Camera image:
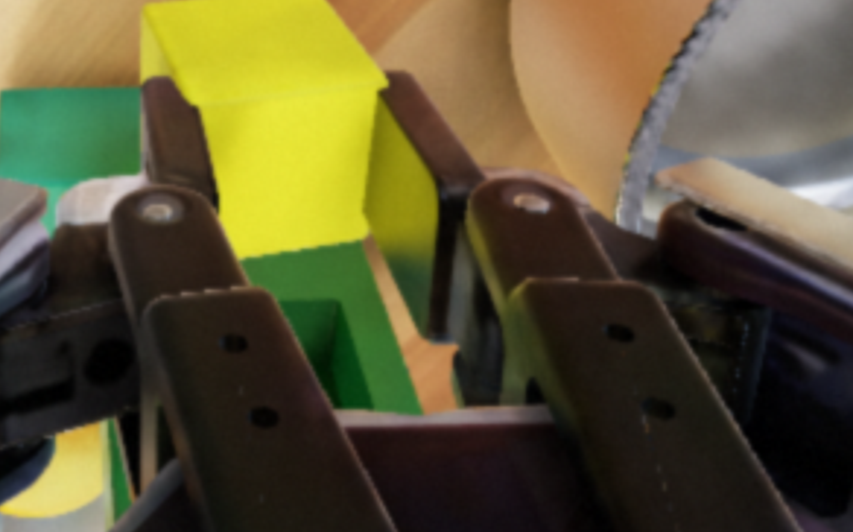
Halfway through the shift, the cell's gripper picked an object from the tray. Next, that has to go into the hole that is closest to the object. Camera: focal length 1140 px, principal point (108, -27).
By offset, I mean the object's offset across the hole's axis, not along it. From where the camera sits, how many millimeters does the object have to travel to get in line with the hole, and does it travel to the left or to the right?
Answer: 8 mm, to the right
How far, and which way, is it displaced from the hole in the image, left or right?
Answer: 8 mm left
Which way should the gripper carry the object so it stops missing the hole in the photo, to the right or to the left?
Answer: It should carry it to the right.
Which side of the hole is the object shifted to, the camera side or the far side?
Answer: The camera side, 6 mm.
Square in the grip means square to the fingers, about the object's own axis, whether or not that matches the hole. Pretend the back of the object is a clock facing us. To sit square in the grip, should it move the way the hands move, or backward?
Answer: It should move the way the hands move, 11°.
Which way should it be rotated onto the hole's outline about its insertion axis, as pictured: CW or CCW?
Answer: CW
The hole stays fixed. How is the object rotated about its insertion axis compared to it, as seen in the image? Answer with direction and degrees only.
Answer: counterclockwise 9 degrees
